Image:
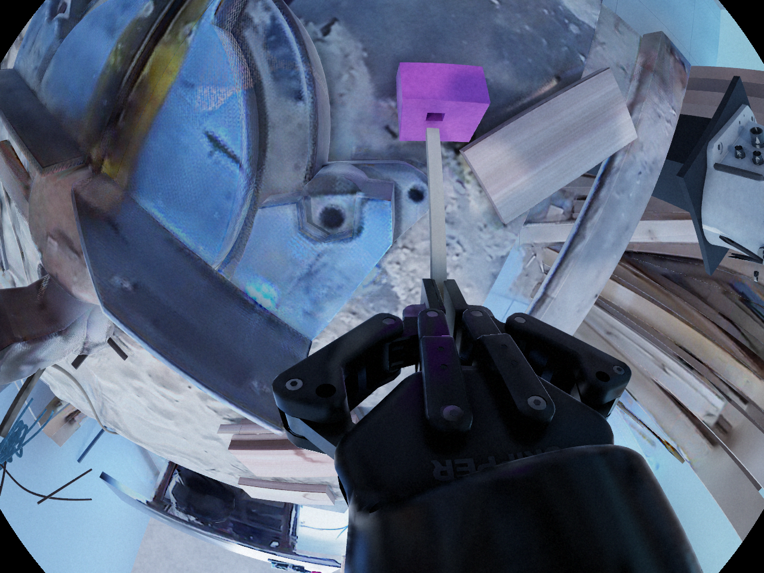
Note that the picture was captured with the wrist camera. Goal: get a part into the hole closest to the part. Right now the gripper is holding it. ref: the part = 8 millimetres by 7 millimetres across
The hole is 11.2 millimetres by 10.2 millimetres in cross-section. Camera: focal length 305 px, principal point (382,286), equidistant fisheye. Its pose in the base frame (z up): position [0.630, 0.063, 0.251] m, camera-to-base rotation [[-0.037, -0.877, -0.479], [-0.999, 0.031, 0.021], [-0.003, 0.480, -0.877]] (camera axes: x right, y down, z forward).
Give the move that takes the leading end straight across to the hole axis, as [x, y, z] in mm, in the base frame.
[3.2, -1.7, 5.9]
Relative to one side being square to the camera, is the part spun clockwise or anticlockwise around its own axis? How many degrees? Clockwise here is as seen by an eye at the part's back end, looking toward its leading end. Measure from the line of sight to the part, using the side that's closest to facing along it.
Can't tell exactly from this view: somewhere between 27 deg clockwise and 11 deg anticlockwise. I'd look again from closer, or from another side.
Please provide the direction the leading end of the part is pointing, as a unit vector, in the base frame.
[0.82, -0.04, -0.57]
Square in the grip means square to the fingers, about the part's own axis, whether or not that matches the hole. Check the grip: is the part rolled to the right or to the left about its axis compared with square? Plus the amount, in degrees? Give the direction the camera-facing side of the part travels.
Can't tell exactly from this view: probably between 7 deg left and 31 deg right. I'd look again from closer, or from another side.
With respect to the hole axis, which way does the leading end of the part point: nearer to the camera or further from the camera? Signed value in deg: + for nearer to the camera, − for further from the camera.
-7
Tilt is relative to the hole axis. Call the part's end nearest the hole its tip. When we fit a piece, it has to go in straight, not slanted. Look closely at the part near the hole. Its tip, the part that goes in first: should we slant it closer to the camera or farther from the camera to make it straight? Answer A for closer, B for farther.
A
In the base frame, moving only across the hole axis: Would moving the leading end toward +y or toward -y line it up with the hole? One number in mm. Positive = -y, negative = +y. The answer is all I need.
1.7
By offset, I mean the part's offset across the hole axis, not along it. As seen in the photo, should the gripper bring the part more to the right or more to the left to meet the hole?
It should bring it more to the right.
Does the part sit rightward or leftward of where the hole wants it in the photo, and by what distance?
Leftward, 2.9 mm
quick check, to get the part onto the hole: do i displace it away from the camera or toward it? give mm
toward the camera, 6.3 mm
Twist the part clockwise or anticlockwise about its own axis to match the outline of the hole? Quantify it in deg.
Hard to tell from this view: probably between 19 deg clockwise and 18 deg anticlockwise. I'd look again from closer, or from another side.
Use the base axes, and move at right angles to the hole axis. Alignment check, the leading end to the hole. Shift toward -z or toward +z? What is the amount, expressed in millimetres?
5.9 mm +z
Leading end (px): (432,131)
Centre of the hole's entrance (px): (435,117)
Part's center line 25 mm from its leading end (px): (434,163)
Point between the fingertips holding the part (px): (437,294)
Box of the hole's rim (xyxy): [425, 112, 445, 121]
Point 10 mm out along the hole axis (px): (436,130)
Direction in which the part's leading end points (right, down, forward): [0.01, -0.99, 0.11]
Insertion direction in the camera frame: [-0.03, -1.00, 0.00]
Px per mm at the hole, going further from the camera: 0.8
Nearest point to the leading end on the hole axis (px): (436,126)
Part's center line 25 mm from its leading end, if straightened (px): (435,165)
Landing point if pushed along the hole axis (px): (431,122)
